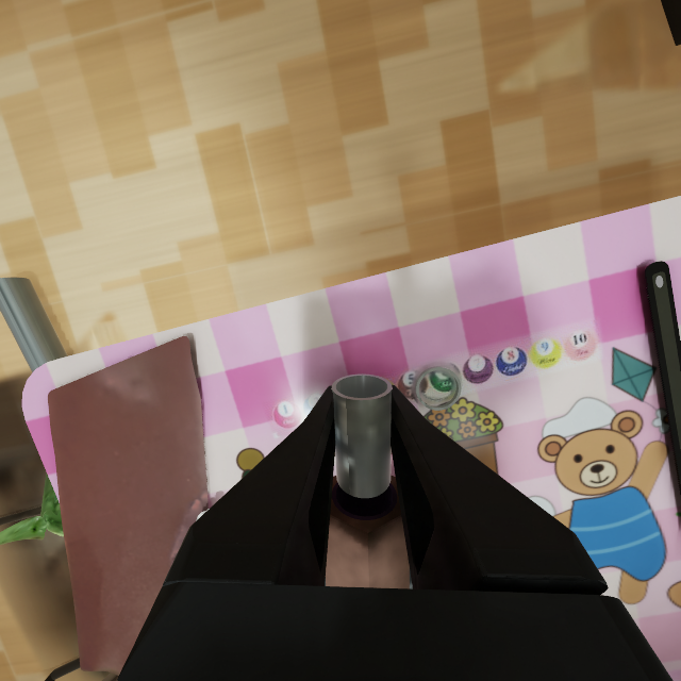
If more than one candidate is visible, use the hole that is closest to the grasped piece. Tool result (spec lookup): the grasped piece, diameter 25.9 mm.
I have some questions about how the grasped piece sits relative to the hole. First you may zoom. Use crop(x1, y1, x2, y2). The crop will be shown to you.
crop(280, 340, 530, 590)
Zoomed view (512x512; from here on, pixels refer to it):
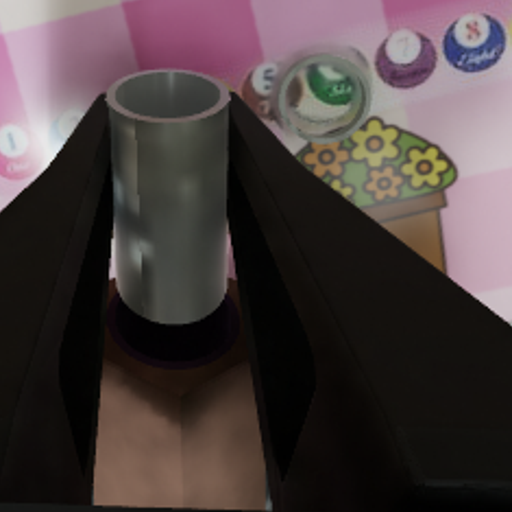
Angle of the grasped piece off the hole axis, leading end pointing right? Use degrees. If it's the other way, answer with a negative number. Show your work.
Leading end at (171, 276)
30 mm back along its center line: (168, 163)
If it were straight, that would be at (168, 154)
The difference has a component of 0.1 px right
At about 4.46 px/mm, that's 0.1 / 4.46 = 0.0 mm
Its rear end leans asin(0.0 / 30) = 0° that way
Answer: 0
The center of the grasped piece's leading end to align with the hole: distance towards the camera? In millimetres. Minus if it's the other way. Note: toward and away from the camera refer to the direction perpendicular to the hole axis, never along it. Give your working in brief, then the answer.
Leading end at (171, 276), hole at (172, 314)
Gap along the axis ≈ 6.9 mm
Pushed straight in, it lands at (171, 303)
Its miss has a component of 10.7 px away from the camera
Scale that way ≈ 3.09 px/mm
Offset = 10.7 / 3.09 = 3.5 mm
Answer: 3.5
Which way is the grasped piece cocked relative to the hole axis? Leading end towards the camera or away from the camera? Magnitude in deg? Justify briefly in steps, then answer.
Leading end at (171, 276)
30 mm back along its center line: (168, 163)
If it were straight, that would be at (168, 154)
The difference has a component of 7.9 px towards the camera
At about 1.93 px/mm, that's 7.9 / 1.93 = 4.1 mm
Its rear end leans asin(4.1 / 30) = 8° that way, so its leading end points away from the camera
Answer: Away, 8°
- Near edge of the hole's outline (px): (173, 361)
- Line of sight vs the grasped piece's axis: 47°
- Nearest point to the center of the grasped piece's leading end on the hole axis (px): (172, 286)
